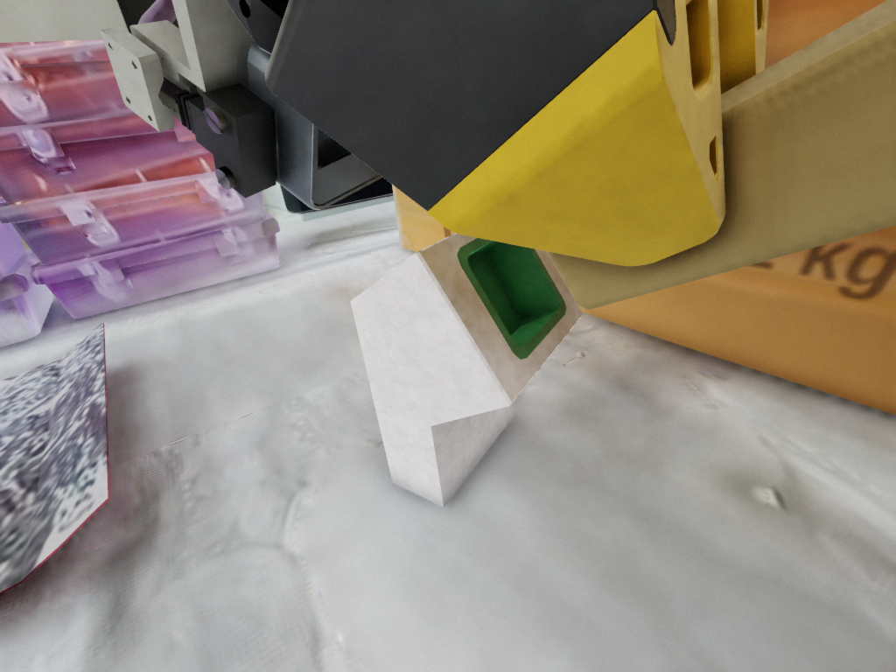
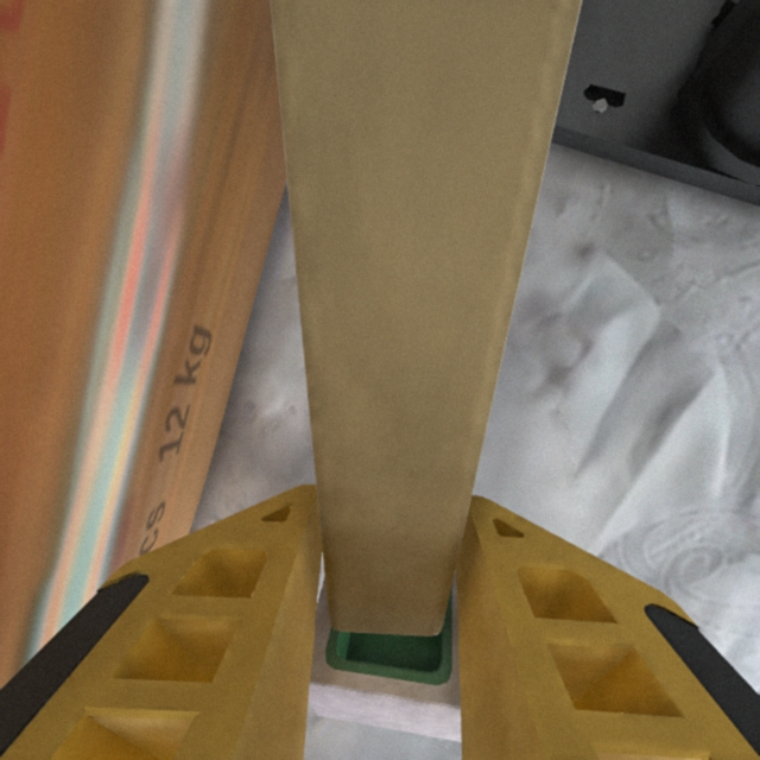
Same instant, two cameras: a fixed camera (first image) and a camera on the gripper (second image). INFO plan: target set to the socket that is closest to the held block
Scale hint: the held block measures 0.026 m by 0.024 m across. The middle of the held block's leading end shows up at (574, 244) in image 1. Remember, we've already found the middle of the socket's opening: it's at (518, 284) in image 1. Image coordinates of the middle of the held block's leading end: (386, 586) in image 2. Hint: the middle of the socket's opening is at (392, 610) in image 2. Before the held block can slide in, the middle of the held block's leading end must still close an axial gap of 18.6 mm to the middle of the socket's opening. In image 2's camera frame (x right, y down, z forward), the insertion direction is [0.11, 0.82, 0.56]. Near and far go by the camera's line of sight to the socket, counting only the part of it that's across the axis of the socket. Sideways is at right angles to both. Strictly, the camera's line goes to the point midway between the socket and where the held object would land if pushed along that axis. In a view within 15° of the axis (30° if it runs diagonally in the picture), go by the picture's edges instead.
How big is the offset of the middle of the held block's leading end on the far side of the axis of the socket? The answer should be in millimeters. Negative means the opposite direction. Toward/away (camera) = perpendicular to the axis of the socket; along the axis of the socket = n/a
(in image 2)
-2.3

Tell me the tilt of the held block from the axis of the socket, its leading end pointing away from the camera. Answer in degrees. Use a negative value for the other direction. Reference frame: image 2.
-1

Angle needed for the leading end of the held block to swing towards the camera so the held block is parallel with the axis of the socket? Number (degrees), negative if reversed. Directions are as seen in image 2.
-1

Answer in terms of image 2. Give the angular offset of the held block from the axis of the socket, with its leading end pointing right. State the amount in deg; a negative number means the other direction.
-8

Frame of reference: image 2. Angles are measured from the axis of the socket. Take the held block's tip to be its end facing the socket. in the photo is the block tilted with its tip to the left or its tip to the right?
left

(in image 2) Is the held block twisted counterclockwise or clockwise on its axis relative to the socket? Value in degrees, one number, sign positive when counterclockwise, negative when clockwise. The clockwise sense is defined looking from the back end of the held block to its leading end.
7

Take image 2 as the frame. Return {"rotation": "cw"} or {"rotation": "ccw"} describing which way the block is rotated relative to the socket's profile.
{"rotation": "ccw"}

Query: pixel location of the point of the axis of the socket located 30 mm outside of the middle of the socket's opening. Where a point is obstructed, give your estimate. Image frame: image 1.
(626, 228)

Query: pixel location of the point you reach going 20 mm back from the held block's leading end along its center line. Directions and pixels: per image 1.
(661, 207)

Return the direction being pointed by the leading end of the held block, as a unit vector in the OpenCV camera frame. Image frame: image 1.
[-0.61, 0.19, 0.77]

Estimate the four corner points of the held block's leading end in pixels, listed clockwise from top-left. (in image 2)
(343, 542), (431, 547), (440, 639), (330, 634)

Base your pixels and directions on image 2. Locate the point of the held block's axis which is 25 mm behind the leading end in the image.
(390, 521)

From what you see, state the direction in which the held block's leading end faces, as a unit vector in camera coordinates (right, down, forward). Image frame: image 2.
[-0.02, 0.85, 0.52]

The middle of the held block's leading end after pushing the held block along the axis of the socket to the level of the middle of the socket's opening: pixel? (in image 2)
(392, 619)

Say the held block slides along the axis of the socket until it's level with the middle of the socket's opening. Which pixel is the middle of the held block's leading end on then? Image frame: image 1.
(512, 277)
